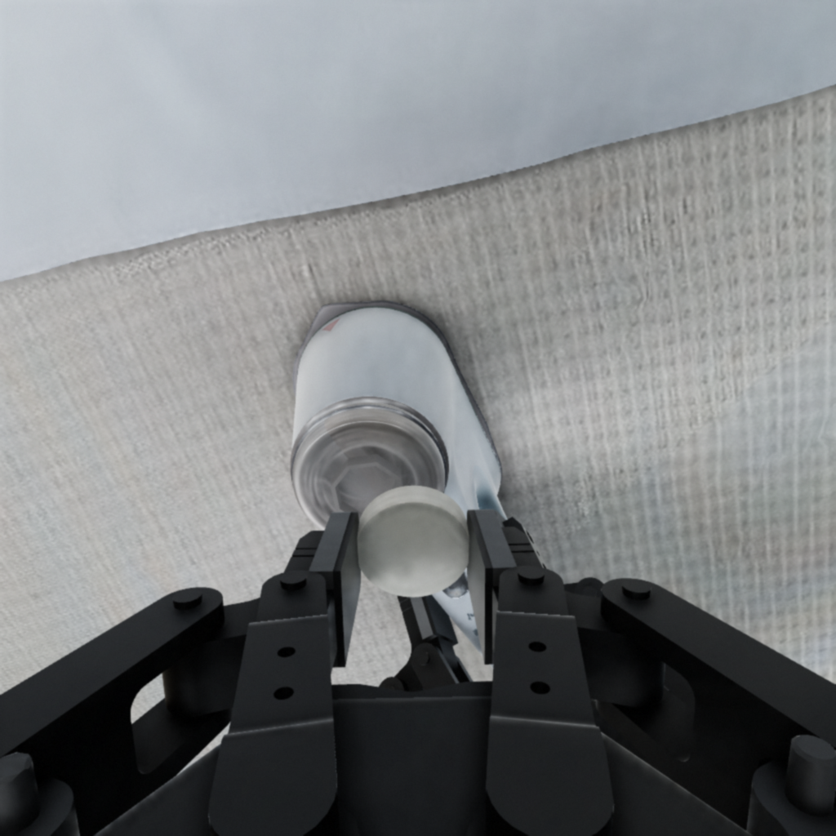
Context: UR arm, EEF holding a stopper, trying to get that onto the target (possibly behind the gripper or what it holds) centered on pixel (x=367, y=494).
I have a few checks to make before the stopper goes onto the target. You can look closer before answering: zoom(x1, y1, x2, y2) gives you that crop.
zoom(260, 340, 510, 590)
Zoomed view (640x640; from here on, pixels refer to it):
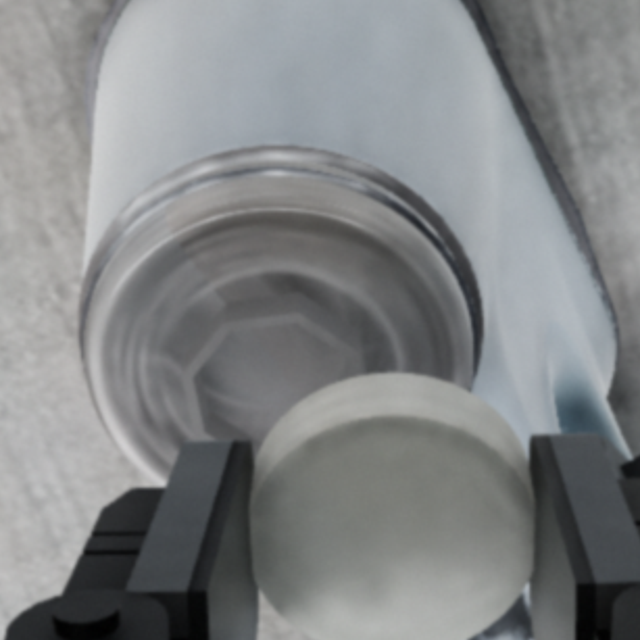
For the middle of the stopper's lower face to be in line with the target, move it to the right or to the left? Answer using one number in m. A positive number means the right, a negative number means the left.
-0.0140
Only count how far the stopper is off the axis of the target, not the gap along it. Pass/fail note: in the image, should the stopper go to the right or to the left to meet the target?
To the left
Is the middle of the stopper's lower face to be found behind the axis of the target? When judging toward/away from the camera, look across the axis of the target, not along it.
No
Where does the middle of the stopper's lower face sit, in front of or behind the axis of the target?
In front
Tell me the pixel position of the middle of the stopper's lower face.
[391, 495]
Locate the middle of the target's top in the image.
[275, 395]
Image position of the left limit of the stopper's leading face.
[250, 491]
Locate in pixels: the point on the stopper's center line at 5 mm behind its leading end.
[392, 523]
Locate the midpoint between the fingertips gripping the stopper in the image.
[392, 550]
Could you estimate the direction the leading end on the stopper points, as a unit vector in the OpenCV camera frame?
[-0.02, -0.40, 0.92]
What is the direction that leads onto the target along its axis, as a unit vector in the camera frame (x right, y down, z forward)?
[-0.03, -0.41, 0.91]
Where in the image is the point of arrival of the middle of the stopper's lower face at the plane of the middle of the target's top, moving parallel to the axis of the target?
[386, 336]
